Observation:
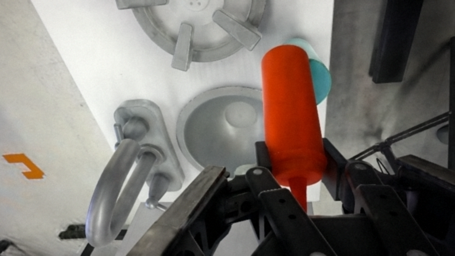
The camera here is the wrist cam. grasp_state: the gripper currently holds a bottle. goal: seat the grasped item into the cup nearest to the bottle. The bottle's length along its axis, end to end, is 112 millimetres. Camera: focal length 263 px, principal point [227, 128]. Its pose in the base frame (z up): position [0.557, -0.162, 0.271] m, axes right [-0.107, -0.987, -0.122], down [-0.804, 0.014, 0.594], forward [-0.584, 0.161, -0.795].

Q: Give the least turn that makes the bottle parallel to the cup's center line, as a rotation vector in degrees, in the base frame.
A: [-2, 21, 0]
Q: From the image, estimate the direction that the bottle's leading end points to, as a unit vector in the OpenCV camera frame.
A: [0.04, -0.85, 0.53]
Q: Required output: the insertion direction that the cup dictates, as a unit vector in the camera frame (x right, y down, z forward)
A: [0.12, -0.59, 0.80]
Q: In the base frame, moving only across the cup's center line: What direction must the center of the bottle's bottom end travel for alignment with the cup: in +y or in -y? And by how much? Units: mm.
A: -y, 14.5 mm
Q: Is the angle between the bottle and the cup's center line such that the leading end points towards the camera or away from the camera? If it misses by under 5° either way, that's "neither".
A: Towards
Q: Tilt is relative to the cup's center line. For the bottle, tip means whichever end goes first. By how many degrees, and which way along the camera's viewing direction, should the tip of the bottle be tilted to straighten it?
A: 21° away from the camera
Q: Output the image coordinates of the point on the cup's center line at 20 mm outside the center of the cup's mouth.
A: [303, 98]
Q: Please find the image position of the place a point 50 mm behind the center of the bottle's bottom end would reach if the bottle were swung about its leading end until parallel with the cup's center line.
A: [288, 95]
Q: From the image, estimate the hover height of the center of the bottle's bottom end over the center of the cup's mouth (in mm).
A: 10.7 mm
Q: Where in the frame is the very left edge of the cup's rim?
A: [273, 91]
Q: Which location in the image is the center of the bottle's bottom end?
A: [284, 62]
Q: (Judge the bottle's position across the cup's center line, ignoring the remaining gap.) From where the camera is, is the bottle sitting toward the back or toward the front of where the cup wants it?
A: front
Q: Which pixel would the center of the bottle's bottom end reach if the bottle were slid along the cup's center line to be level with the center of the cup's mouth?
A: [283, 56]
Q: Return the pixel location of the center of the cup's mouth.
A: [300, 86]
